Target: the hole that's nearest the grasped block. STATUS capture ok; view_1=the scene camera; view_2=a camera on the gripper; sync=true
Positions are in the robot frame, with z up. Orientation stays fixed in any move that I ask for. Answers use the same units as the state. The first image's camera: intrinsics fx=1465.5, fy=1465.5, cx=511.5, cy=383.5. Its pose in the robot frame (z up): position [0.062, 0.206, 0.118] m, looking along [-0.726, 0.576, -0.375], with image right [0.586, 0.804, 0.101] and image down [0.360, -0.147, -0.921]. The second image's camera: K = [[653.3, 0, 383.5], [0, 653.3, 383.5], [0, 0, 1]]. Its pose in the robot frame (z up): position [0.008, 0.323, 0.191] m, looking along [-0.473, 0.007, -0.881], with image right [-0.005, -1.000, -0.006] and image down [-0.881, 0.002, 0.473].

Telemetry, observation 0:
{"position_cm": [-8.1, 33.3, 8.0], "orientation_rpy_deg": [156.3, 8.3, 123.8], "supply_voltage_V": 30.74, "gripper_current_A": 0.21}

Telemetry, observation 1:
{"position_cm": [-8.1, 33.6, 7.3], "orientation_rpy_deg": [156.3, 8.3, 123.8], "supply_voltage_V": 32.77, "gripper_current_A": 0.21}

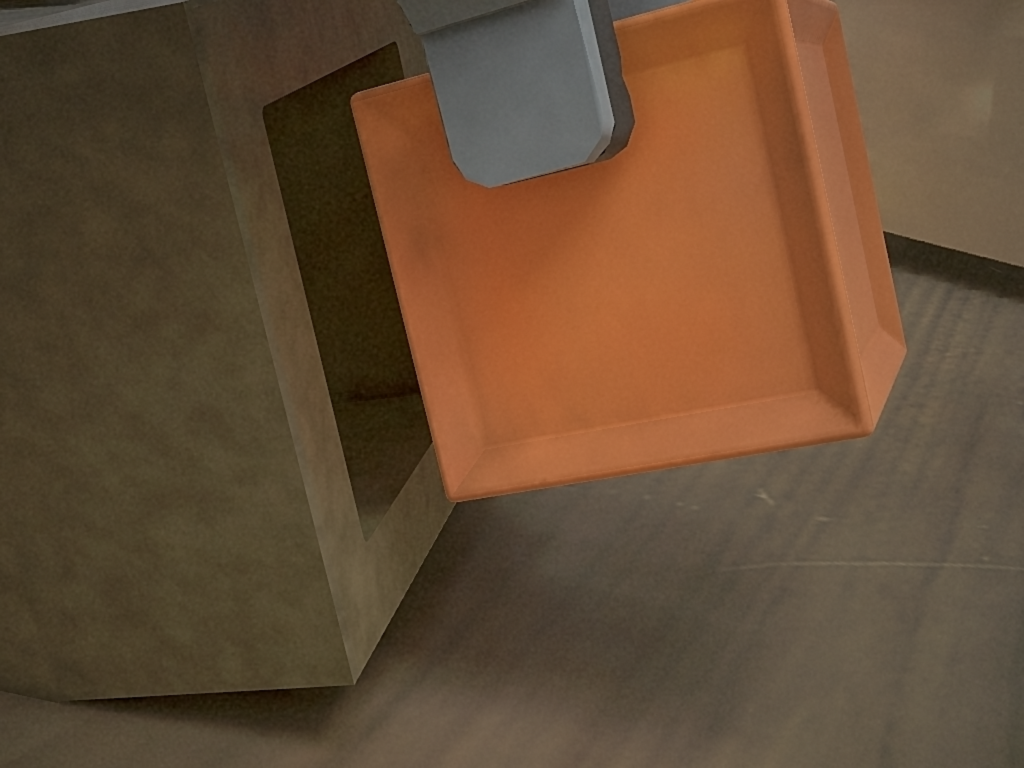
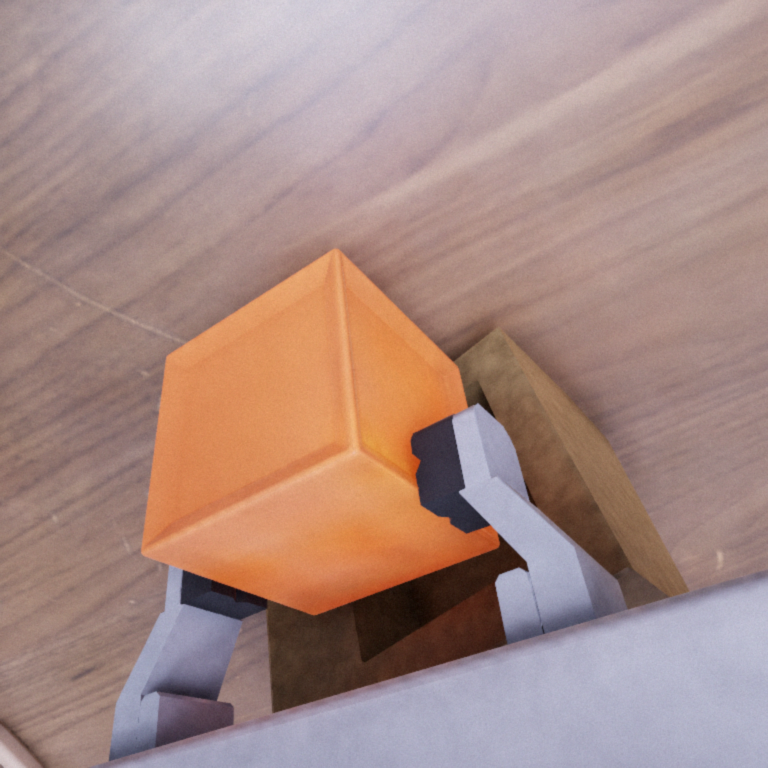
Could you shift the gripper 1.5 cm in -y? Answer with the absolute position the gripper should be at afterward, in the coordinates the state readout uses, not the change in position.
[-8.1, 32.1, 7.3]

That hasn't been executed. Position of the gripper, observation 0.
[-8.1, 33.3, 8.0]

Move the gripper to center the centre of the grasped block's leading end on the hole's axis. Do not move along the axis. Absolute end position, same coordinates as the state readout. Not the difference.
[-8.1, 33.5, 7.6]
